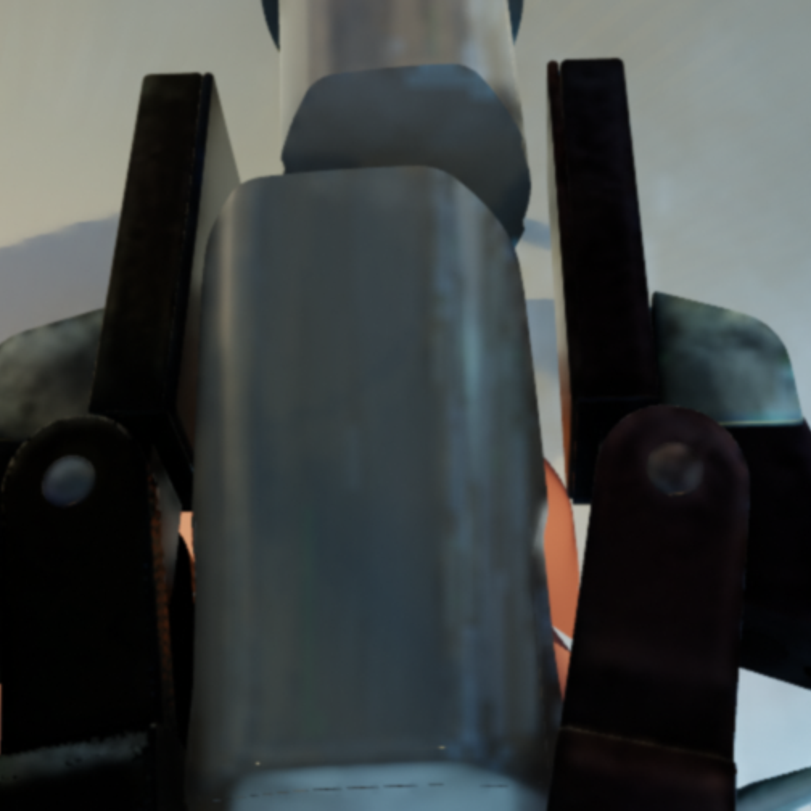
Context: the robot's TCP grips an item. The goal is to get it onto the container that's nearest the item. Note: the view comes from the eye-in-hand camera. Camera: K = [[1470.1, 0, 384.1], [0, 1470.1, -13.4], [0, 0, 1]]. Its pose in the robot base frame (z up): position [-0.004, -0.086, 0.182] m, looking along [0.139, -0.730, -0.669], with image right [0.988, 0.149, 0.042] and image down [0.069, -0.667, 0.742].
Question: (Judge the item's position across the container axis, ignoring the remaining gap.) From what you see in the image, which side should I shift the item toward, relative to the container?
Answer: The right

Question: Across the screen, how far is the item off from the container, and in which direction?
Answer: 4.3 mm to the left

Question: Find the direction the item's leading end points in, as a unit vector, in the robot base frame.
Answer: [-0.01, 0.10, -0.99]

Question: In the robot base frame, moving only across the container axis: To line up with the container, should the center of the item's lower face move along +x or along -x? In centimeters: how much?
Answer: +x, 0.45 cm

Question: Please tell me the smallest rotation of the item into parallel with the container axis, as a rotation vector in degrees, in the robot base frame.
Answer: [-6, 0, 0]

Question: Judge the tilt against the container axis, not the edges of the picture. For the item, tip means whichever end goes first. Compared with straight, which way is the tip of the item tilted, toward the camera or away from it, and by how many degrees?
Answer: Toward the camera, 5.8°

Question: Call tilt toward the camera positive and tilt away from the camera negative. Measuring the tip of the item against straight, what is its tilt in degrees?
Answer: +5.8°

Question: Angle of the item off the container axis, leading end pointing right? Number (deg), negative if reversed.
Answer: 0.6

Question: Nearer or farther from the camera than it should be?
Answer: nearer
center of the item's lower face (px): [365, 286]
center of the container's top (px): [405, 196]
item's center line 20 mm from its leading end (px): [371, 503]
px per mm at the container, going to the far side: 5.7
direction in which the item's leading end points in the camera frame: [-0.03, -0.81, 0.59]
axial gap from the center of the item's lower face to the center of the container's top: 1.08 cm
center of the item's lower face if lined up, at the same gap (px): [411, 292]
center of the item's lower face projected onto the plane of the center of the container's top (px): [361, 189]
